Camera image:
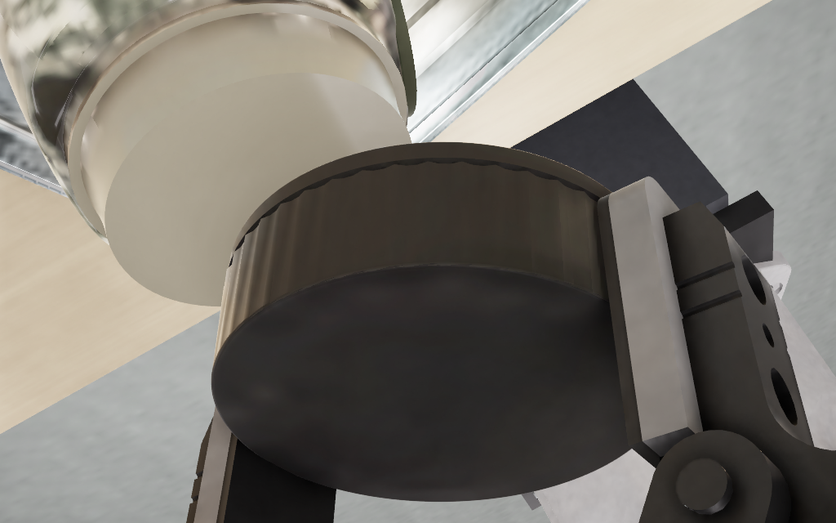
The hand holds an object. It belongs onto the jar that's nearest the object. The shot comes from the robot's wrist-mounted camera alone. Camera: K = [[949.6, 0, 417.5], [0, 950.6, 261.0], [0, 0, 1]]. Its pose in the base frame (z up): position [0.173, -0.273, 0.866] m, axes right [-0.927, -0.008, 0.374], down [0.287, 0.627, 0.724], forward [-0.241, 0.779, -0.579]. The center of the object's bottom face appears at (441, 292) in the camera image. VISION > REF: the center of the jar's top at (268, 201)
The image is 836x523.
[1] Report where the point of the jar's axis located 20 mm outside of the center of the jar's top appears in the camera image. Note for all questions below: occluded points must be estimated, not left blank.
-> (303, 287)
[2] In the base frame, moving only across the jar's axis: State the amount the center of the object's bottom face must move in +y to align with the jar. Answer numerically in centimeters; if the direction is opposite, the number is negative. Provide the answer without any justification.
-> +0.81
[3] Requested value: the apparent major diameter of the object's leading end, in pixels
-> 425 px
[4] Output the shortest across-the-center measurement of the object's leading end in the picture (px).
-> 258 px
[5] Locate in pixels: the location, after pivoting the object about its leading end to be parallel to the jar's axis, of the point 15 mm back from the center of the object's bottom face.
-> (482, 371)
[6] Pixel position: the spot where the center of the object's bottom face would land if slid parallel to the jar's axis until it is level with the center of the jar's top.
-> (362, 142)
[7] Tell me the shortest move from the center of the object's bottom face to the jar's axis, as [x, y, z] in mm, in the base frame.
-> [17.7, 8.1, 0.0]
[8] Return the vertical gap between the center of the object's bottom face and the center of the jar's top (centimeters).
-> 3.47 cm
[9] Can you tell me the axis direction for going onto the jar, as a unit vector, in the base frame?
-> [0.00, 0.00, -1.00]
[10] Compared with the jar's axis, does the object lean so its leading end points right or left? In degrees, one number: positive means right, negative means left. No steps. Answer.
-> +22
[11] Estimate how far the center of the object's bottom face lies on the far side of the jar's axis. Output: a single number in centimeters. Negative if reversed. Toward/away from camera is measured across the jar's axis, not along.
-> -0.38
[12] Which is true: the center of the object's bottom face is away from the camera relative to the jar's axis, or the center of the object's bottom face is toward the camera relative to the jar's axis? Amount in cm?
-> Toward, 0.38 cm
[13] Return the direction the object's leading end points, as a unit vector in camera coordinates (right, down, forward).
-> [0.01, -0.78, 0.62]
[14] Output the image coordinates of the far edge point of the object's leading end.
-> (474, 398)
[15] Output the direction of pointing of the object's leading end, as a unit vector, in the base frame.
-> [-0.38, 0.00, -0.92]
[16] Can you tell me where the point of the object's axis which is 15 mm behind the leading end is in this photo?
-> (441, 377)
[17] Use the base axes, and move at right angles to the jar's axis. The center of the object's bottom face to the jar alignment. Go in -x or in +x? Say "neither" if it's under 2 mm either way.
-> +x
